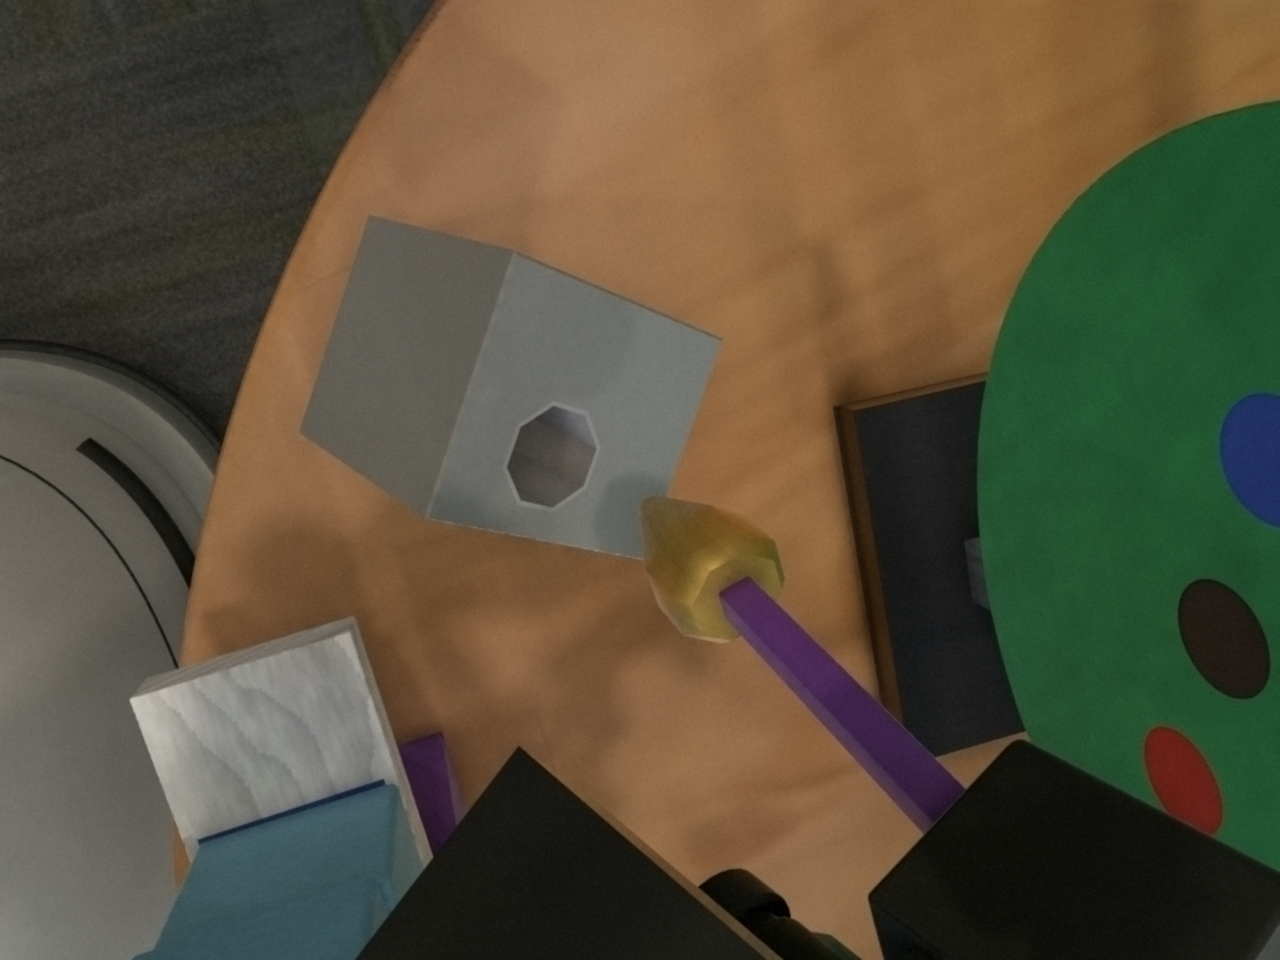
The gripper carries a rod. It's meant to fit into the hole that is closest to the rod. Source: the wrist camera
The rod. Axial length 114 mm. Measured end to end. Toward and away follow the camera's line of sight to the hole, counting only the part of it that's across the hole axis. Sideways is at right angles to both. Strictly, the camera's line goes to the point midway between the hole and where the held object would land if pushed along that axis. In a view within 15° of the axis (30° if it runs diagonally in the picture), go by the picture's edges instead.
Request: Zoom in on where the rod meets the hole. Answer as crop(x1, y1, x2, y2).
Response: crop(460, 290, 1070, 900)
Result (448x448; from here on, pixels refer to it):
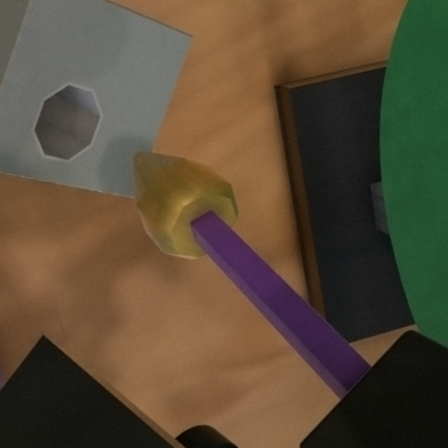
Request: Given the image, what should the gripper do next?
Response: Tilt the rod's tail end 12 degrees up in the image and 9 degrees away from the camera, pivoting on its leading end. Shift the rod 1 mm towards the camera. Then guide it straight in.
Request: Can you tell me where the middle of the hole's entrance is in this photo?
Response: (68, 123)
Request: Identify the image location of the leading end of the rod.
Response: (139, 159)
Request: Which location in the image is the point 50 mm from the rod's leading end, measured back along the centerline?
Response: (324, 350)
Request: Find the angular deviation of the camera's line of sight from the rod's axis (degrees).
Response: 37 degrees
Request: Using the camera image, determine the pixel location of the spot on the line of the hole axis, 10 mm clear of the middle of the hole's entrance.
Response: (99, 138)
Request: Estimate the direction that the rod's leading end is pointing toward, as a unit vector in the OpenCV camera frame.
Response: [-0.41, -0.41, 0.81]
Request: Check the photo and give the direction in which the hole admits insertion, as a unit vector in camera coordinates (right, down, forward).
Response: [-0.62, -0.29, 0.73]
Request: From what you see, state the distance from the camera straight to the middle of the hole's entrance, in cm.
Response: 14.3 cm
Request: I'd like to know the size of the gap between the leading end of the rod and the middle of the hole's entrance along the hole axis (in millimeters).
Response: 21 mm
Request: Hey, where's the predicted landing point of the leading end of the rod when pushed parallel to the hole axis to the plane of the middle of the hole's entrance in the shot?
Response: (70, 124)
